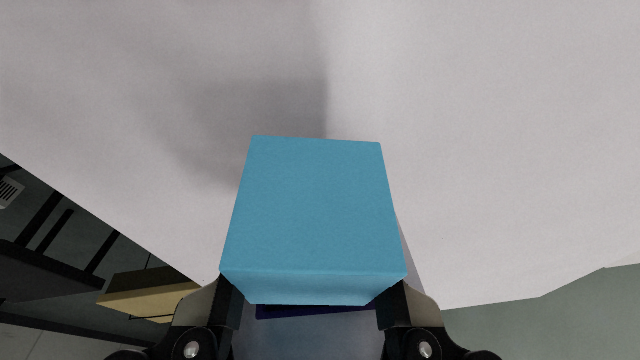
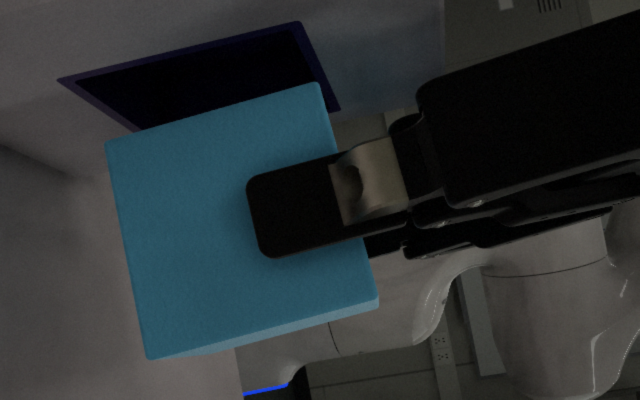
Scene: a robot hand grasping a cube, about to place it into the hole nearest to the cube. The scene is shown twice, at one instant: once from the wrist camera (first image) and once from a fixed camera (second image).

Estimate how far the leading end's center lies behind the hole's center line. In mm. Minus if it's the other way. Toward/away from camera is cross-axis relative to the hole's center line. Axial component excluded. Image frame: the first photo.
-3.0
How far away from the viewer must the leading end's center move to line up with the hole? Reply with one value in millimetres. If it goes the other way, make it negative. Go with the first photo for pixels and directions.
3.0
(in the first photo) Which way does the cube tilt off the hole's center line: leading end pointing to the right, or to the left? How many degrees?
1° right
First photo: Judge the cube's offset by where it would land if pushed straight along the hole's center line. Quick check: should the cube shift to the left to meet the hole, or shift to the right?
It should shift to the right.
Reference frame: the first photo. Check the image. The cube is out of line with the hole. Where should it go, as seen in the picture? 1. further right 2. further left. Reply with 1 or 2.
1
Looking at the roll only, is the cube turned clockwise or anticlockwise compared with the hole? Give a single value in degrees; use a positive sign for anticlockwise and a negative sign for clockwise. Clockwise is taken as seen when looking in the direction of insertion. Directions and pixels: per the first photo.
-5
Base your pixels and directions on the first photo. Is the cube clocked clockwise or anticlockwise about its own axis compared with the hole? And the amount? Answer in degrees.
5° clockwise
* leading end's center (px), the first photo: [309, 247]
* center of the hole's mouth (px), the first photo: [313, 254]
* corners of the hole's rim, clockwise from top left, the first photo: [267, 214], [351, 212], [371, 303], [262, 312]
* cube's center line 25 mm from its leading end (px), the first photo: [311, 229]
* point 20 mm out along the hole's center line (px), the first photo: [316, 239]
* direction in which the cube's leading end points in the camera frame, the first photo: [-0.08, 0.59, 0.80]
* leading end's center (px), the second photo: [233, 141]
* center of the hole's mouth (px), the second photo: [217, 97]
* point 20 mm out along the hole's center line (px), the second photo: [224, 157]
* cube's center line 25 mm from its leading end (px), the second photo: [251, 217]
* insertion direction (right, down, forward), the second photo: [-0.16, -0.96, 0.24]
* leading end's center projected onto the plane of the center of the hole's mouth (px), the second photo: [227, 100]
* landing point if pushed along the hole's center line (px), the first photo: [308, 257]
